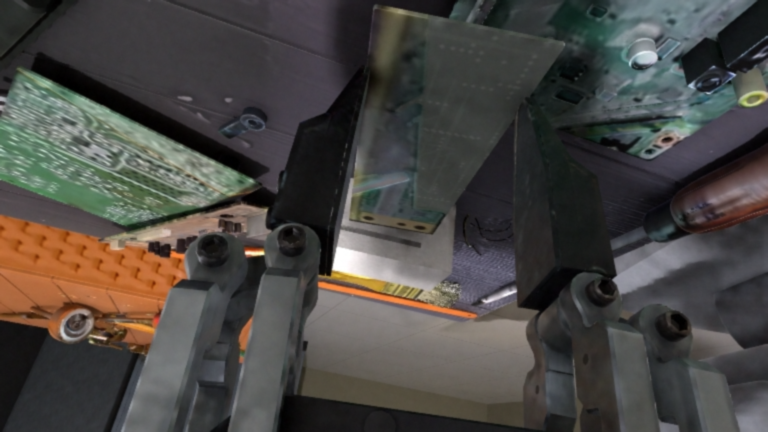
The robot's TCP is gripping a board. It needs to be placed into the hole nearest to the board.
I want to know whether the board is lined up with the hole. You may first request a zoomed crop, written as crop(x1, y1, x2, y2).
crop(230, 0, 620, 390)
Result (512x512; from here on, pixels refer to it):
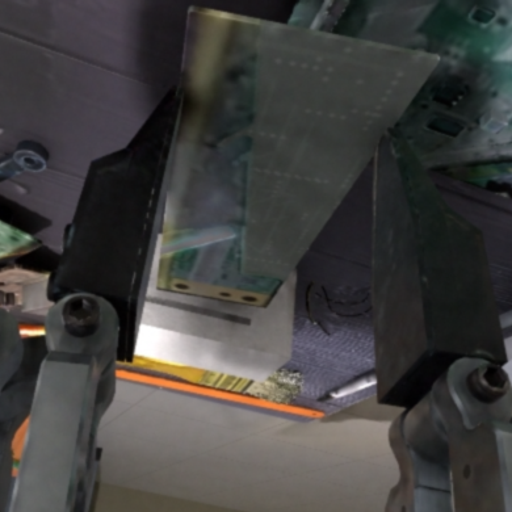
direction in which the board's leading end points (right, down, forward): [-0.11, 0.33, 0.94]
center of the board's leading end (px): [211, 297]
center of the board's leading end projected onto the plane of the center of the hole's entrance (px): [202, 311]
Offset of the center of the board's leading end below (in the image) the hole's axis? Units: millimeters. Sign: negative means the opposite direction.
0
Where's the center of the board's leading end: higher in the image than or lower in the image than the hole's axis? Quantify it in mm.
0 mm
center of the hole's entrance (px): [198, 310]
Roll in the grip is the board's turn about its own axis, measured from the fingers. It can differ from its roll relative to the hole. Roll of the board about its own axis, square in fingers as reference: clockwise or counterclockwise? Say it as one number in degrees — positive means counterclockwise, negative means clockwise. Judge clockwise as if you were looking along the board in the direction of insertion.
0.5
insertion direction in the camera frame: [-0.26, 0.42, 0.87]
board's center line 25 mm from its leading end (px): [219, 276]
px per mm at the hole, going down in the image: 2.2
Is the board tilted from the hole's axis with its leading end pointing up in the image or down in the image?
up
